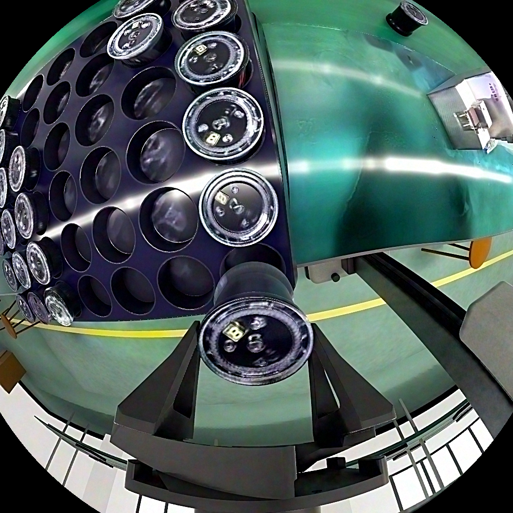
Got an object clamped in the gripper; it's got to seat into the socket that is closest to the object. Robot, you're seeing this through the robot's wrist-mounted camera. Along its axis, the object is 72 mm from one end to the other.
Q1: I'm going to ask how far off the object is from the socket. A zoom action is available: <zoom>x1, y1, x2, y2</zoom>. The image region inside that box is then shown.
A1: <zoom>160, 200, 350, 390</zoom>
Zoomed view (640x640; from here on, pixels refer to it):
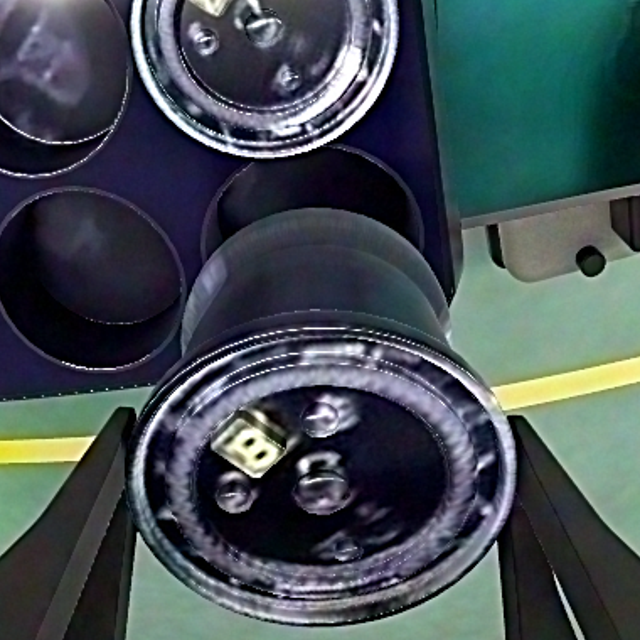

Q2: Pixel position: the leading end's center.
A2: [316, 331]

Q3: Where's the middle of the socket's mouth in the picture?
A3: [312, 248]

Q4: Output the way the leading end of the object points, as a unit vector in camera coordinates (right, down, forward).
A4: [-0.03, -0.24, 0.97]

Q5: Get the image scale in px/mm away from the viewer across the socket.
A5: 2.7

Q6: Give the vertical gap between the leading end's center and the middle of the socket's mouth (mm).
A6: 54.6 mm

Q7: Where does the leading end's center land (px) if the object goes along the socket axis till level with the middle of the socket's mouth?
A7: [313, 246]

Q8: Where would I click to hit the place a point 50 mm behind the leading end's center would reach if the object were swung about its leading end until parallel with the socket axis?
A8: [320, 455]

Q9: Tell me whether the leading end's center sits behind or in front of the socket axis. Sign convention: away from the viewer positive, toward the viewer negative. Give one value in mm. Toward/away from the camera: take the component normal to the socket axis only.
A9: -0.4

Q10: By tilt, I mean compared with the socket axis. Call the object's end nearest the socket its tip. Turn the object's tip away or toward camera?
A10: toward

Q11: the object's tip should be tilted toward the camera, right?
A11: yes
